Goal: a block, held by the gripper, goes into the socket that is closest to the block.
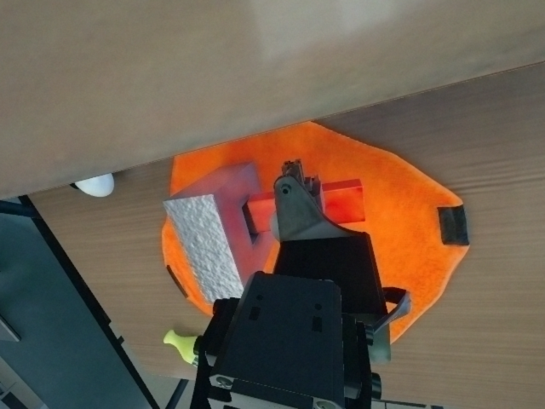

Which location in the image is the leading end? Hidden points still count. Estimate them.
(253, 213)
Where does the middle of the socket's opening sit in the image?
(250, 221)
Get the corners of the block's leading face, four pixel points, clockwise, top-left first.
(250, 194), (260, 223), (256, 233), (246, 202)
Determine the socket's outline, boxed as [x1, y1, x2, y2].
[241, 197, 259, 245]
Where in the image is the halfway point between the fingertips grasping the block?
(311, 203)
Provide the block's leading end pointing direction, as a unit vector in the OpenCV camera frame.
[-0.95, 0.13, 0.27]
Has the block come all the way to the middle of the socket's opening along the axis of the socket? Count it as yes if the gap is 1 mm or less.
yes
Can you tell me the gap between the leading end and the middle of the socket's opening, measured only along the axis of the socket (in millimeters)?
0.7 mm
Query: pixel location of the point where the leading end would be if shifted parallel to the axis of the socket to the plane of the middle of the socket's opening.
(252, 213)
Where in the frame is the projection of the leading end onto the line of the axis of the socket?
(251, 221)
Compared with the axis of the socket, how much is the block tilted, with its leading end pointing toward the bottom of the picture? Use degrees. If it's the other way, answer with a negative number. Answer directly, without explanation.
1
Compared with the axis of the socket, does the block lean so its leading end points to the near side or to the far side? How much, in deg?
near side, 1°
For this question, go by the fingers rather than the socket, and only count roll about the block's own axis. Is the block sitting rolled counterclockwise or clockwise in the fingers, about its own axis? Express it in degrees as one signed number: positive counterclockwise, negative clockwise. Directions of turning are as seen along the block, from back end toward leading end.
0
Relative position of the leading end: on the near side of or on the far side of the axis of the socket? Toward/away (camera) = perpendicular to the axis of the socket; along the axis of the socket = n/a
far side
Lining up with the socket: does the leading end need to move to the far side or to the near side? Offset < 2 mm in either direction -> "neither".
near side
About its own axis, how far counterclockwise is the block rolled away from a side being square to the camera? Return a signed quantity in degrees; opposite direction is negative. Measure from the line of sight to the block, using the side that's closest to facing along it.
28
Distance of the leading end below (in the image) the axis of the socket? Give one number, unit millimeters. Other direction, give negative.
-6.1
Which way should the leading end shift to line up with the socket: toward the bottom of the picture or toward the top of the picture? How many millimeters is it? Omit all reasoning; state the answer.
down, 6.1 mm
